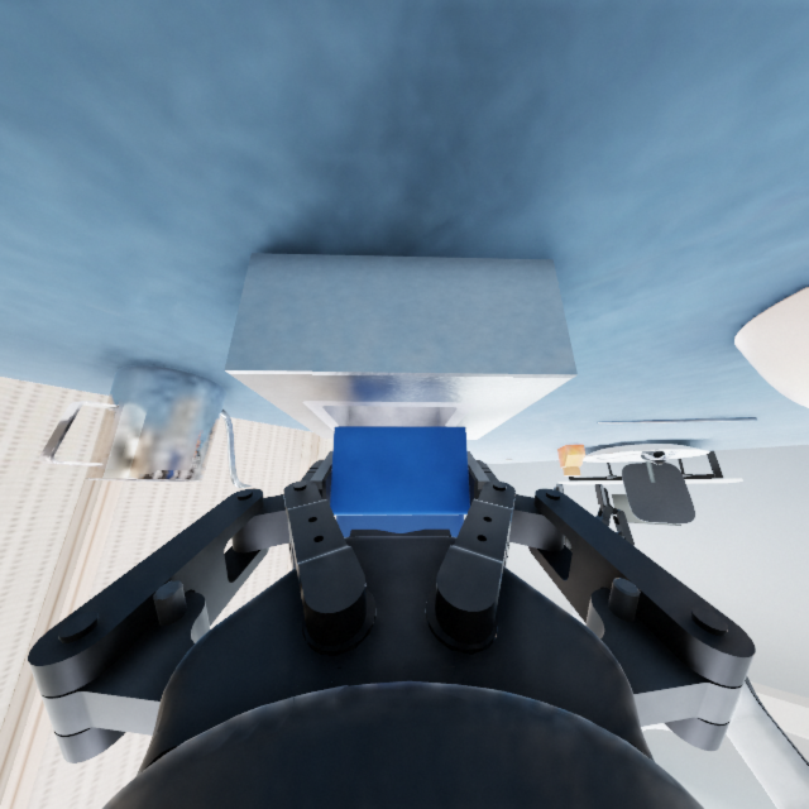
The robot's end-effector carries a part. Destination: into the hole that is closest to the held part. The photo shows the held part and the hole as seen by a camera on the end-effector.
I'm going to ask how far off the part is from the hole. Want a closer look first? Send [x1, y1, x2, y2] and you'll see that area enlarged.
[260, 340, 530, 610]
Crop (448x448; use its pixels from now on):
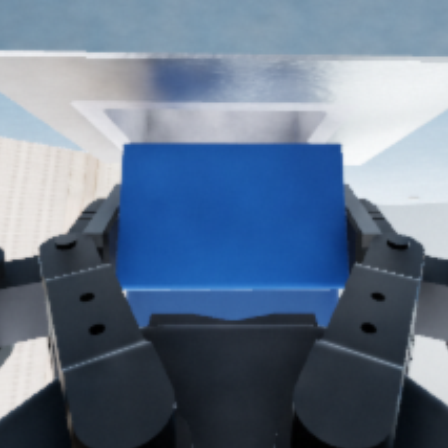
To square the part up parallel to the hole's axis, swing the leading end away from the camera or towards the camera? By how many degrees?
5° away
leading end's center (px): (232, 155)
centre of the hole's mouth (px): (218, 137)
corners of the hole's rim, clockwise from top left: (100, 108), (329, 111), (296, 156), (142, 155)
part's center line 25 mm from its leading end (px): (232, 228)
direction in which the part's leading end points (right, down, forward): [0.00, -0.98, 0.22]
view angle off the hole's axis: 76°
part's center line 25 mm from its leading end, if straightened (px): (231, 228)
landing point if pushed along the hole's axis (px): (232, 140)
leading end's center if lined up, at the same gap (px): (217, 152)
